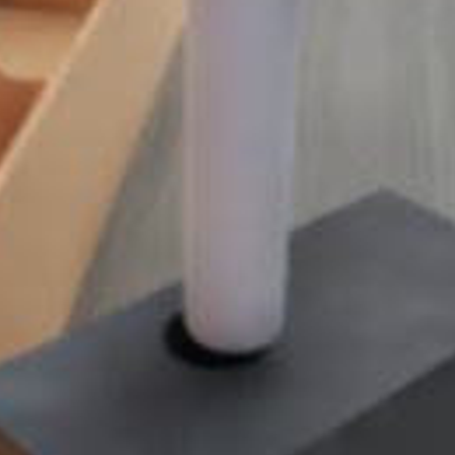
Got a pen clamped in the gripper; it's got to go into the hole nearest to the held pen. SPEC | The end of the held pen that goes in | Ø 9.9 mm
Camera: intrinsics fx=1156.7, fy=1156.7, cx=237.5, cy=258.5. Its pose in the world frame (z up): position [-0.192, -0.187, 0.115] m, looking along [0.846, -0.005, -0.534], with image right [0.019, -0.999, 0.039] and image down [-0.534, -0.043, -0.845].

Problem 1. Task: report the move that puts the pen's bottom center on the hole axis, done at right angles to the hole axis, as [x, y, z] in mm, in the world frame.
[0.4, 1.6, 0.0]
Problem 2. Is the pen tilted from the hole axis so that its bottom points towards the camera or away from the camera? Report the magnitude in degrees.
0°
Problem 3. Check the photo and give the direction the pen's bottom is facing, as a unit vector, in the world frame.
[0.00, -0.01, -1.00]
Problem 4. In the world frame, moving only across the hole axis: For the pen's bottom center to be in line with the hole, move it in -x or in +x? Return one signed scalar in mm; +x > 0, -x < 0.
0
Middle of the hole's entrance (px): (217, 335)
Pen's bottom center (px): (233, 328)
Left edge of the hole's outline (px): (162, 333)
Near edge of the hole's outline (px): (215, 369)
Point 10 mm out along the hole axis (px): (220, 253)
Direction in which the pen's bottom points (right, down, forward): [-0.03, 0.85, 0.53]
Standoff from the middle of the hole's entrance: 1 mm
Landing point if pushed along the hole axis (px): (232, 339)
